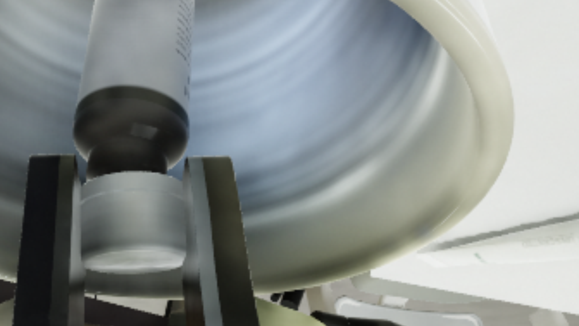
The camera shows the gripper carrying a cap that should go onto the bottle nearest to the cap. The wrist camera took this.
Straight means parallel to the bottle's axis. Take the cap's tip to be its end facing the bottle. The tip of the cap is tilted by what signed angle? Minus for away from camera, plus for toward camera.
+5°
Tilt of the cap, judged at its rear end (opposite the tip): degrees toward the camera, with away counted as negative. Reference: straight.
-5°
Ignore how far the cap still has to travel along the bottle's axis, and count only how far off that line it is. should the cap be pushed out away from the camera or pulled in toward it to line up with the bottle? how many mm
pushed out away from the camera, 2 mm
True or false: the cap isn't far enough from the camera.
True
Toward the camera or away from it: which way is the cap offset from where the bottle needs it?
Toward
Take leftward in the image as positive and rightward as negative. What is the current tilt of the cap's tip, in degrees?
7°
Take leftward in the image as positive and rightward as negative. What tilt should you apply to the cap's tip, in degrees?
-7°
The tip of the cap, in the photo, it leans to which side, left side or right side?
left
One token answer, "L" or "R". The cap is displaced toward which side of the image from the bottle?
R
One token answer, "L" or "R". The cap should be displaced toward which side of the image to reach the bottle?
L
